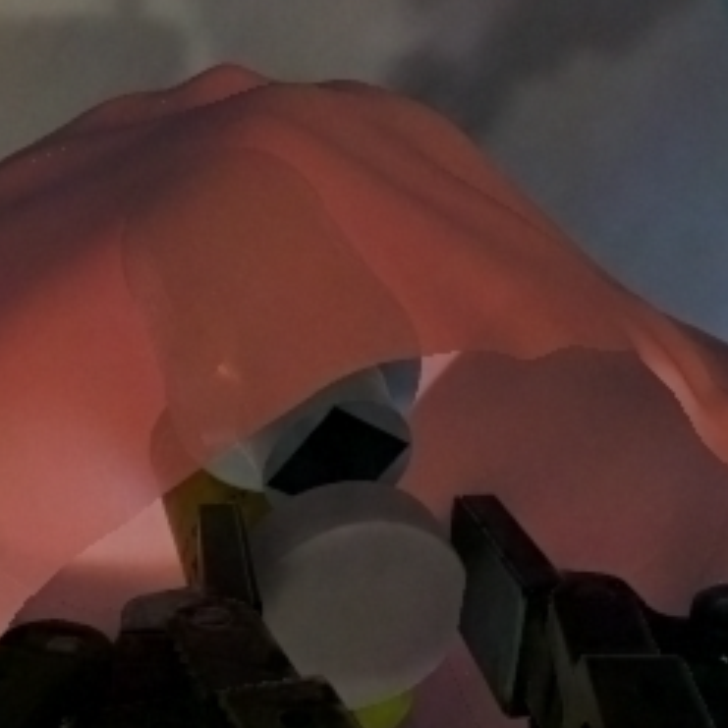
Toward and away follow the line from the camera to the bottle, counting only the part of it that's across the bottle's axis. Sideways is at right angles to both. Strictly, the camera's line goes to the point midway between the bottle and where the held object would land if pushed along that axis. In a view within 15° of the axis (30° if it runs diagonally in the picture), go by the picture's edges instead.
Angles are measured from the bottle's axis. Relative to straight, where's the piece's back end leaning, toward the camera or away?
It's leaning toward the camera.

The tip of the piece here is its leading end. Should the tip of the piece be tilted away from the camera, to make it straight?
No

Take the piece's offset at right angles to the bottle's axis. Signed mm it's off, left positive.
8.7 mm
